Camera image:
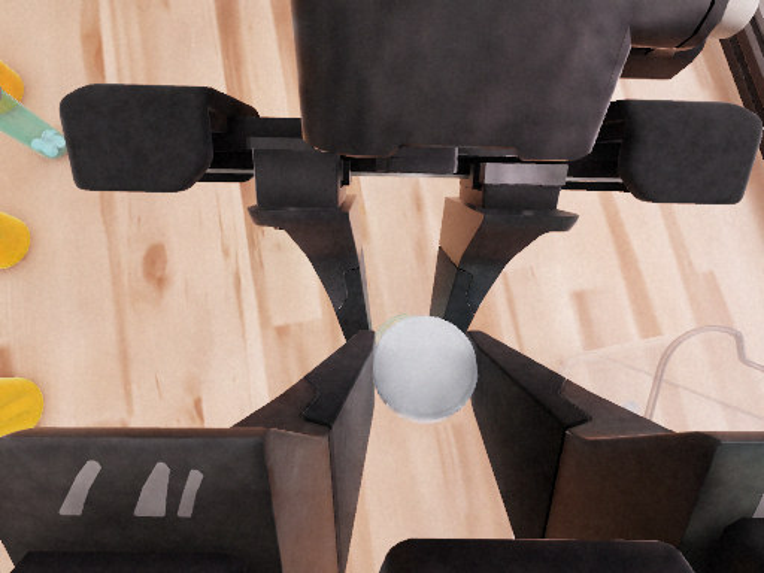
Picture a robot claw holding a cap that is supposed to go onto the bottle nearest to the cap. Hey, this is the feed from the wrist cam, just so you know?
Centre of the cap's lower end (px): [422, 370]
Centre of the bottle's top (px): [413, 354]
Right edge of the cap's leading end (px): [473, 369]
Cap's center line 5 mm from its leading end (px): [424, 366]
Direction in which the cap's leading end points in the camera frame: [0.03, 0.43, 0.90]
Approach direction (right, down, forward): [-0.05, 0.16, 0.99]
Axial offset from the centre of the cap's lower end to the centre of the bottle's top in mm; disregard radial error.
Unclear when looking along the axis: about 2 to 14 mm. A look from the side would help.
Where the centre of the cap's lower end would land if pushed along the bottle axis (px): [418, 369]
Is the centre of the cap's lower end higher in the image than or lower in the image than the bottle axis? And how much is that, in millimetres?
4 mm lower
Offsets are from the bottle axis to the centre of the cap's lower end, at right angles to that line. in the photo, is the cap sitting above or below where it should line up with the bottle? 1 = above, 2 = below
2
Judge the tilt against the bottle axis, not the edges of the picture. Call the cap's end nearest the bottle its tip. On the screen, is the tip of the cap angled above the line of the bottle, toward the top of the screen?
No
